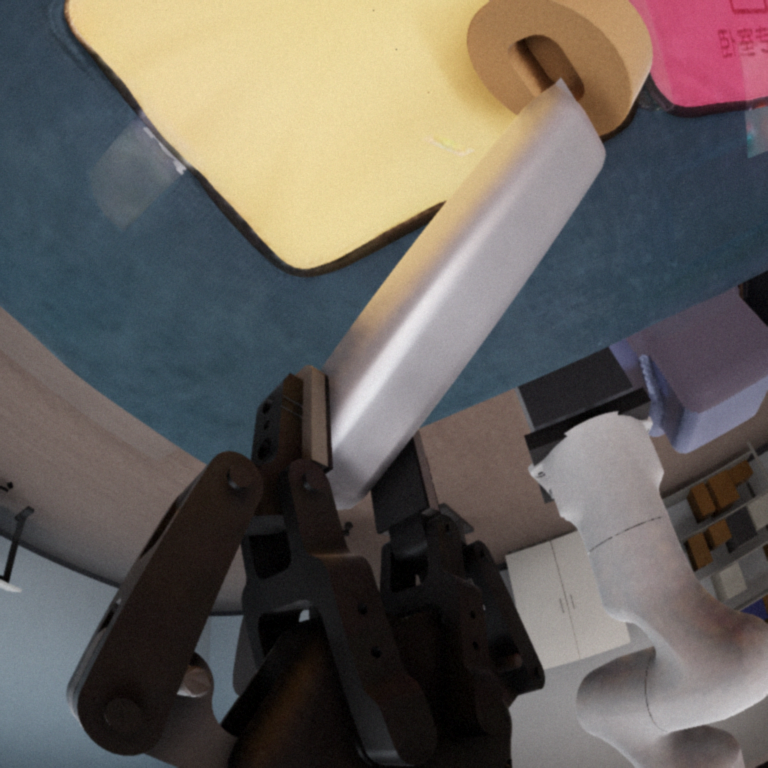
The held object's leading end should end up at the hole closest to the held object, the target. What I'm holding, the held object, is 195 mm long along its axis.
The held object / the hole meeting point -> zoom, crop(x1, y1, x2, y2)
crop(298, 0, 768, 470)
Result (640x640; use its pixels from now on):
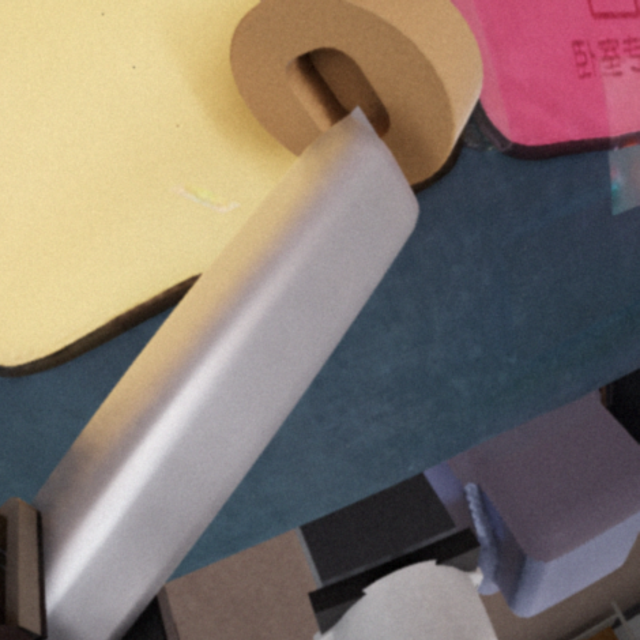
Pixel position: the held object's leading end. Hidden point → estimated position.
(387, 152)
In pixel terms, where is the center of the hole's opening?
(337, 98)
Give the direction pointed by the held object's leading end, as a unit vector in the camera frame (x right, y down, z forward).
[0.59, -0.80, -0.10]
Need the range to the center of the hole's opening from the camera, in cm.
19.8 cm
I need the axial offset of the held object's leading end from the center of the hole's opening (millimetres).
17.3 mm
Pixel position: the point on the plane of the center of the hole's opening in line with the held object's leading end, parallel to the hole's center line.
(405, 125)
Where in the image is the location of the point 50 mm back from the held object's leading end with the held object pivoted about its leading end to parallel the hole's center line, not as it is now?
(320, 255)
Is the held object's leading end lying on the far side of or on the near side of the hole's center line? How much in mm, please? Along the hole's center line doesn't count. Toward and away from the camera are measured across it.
Near side, 8.4 mm
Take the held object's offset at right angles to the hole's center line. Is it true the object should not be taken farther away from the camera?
No
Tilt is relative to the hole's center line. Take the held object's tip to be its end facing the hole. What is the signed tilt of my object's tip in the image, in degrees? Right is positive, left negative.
2°
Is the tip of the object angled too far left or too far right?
Too far right
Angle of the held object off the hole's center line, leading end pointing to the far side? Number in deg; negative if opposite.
-3
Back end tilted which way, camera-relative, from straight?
Away from the camera.
